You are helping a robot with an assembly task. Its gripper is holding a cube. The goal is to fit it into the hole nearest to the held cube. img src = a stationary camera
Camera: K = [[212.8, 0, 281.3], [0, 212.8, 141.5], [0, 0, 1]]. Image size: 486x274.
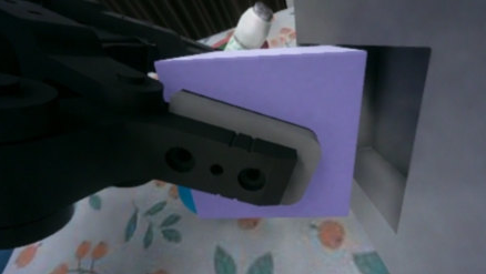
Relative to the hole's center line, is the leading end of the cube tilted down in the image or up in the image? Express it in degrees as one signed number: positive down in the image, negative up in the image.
6
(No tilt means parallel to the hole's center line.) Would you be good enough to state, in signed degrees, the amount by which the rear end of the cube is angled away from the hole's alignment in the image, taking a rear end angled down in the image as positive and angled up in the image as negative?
-6°
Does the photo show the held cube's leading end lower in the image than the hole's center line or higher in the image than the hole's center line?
higher
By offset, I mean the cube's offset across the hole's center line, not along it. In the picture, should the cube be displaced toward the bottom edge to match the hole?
Yes
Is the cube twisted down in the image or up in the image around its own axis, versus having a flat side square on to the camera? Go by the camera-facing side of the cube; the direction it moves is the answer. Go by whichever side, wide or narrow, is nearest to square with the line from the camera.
down
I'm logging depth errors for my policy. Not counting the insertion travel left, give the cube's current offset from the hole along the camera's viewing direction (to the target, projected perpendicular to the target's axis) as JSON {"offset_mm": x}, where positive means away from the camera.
{"offset_mm": 7.5}
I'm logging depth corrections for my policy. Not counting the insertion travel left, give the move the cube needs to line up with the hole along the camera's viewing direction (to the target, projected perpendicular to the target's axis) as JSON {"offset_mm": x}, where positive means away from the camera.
{"offset_mm": -7.5}
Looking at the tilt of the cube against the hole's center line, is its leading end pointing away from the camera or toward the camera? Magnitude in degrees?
7° toward
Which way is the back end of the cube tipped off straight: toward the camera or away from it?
The back end is tipped away from the camera.
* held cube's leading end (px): (337, 118)
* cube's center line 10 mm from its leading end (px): (311, 119)
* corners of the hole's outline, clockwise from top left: (335, 44), (432, 47), (396, 235), (335, 153)
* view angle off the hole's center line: 65°
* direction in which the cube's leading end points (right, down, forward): [1.00, -0.03, -0.05]
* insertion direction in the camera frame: [0.99, -0.15, 0.07]
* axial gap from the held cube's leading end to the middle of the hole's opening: 5.5 mm
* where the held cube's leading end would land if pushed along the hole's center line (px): (351, 116)
